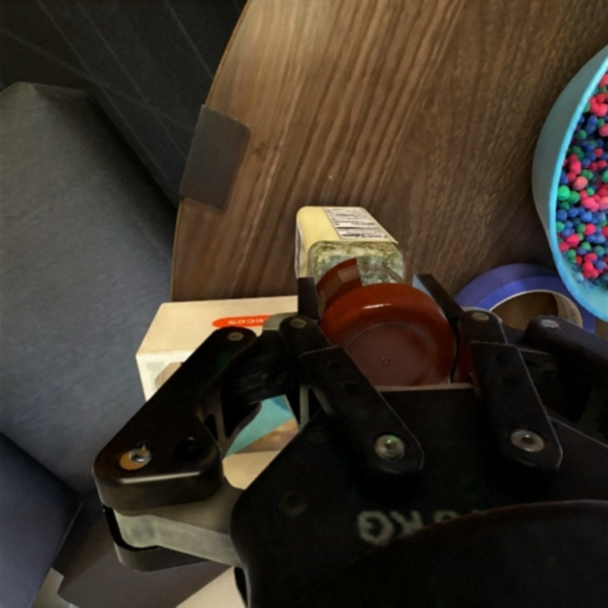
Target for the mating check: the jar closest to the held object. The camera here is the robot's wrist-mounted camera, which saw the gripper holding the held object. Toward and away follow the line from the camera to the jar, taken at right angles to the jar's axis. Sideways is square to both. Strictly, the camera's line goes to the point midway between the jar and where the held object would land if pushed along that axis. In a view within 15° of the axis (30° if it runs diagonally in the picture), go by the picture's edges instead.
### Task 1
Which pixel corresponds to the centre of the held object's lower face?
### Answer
(379, 339)
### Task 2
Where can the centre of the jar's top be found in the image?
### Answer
(367, 317)
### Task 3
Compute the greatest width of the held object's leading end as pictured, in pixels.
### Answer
133
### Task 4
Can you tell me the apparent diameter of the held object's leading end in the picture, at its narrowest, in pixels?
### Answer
104
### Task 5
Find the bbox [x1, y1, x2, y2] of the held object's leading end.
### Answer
[314, 281, 445, 388]
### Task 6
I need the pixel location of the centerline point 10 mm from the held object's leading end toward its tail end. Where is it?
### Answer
(385, 357)
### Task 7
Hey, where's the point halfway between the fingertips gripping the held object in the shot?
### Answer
(361, 295)
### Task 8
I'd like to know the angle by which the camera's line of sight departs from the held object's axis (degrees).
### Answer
38
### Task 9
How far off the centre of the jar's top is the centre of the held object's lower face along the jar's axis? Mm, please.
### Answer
19.9 mm
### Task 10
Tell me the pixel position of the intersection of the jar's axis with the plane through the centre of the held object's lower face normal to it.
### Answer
(381, 344)
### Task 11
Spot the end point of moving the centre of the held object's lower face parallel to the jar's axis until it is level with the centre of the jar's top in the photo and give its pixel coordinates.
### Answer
(365, 313)
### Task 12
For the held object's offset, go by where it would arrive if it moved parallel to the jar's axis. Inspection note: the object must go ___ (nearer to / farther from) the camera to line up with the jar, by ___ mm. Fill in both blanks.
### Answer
Farther from, 2.1 mm
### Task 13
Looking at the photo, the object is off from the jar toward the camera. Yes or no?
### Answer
Yes
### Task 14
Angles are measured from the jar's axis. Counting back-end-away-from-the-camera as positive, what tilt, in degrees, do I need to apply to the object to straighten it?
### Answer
-3 degrees
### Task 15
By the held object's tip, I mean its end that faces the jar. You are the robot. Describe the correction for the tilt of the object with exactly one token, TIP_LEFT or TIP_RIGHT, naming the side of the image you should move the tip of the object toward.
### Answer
TIP_LEFT
